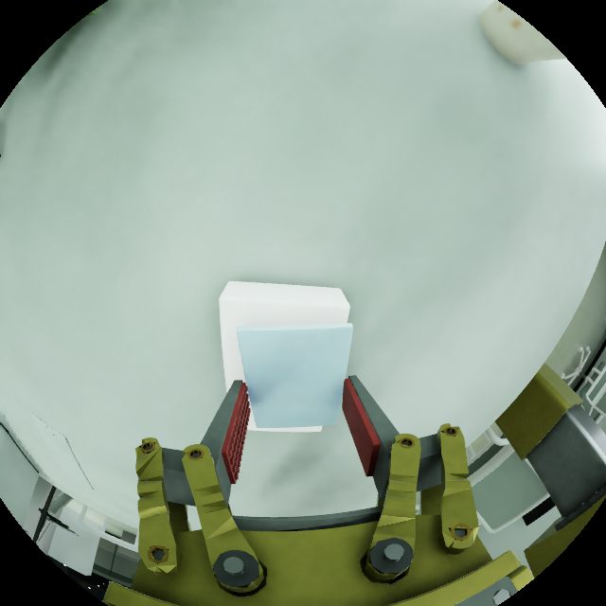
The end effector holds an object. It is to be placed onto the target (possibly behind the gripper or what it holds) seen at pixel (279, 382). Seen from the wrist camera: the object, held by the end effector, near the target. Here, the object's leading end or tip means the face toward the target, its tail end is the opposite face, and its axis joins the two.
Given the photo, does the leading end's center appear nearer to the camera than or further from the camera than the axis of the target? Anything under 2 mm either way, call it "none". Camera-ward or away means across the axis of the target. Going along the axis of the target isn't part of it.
none
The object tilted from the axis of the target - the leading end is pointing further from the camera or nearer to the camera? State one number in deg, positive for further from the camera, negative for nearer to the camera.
-4
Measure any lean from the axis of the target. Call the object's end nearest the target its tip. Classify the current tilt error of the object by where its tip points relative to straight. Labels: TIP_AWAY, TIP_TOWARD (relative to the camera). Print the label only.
TIP_TOWARD
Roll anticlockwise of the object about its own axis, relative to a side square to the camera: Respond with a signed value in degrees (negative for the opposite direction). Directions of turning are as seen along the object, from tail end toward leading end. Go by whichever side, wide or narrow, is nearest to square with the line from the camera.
-2
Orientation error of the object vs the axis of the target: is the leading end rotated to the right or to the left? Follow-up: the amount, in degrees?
0°
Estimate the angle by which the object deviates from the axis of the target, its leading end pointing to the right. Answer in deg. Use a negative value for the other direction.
0
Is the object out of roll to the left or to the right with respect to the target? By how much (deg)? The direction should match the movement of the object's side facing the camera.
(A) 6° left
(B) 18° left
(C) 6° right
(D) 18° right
A
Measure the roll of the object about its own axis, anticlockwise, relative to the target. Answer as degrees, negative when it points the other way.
6
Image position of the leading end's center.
(295, 384)
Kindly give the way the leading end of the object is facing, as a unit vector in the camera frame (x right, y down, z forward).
[-0.07, -0.49, 0.87]
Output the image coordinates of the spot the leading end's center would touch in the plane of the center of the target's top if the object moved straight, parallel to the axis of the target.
(295, 380)
